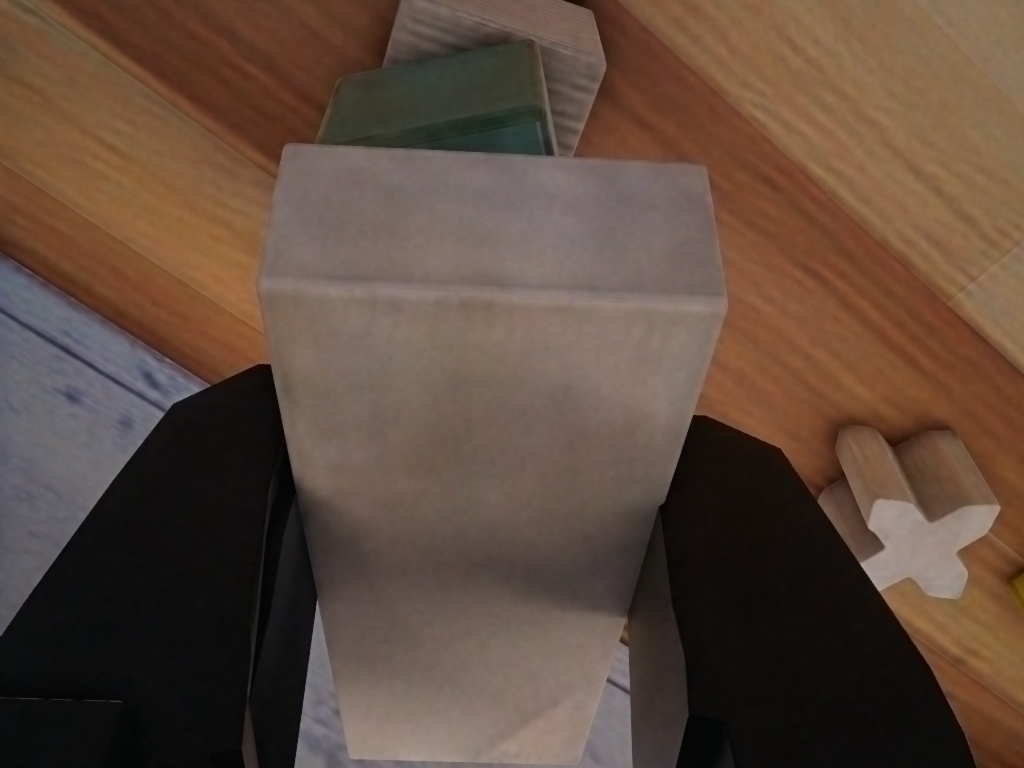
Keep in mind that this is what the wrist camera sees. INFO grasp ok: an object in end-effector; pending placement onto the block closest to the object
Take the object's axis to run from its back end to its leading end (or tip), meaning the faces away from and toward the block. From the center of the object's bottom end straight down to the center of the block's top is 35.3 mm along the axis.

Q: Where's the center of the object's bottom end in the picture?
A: (477, 487)

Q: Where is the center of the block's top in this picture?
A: (452, 243)

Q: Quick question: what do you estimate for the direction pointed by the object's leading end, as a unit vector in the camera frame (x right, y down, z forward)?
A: [0.01, -0.80, 0.60]

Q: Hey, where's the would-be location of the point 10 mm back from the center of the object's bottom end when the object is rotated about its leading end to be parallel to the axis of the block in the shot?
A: (475, 554)

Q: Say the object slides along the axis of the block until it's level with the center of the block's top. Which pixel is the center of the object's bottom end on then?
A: (482, 314)

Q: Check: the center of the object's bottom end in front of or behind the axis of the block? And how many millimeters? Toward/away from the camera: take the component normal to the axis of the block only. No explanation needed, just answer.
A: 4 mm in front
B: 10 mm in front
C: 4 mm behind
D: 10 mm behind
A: D

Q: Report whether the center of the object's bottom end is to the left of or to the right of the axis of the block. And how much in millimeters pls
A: Right, 4 mm

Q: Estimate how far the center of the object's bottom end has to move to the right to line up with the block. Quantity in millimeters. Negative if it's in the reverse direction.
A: -4

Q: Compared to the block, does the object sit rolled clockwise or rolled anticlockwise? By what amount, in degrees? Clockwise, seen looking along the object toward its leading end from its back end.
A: Clockwise, 15°

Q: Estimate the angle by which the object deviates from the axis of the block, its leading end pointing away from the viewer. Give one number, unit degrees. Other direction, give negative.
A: -19

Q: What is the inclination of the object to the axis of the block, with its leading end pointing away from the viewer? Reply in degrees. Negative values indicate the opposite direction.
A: -19
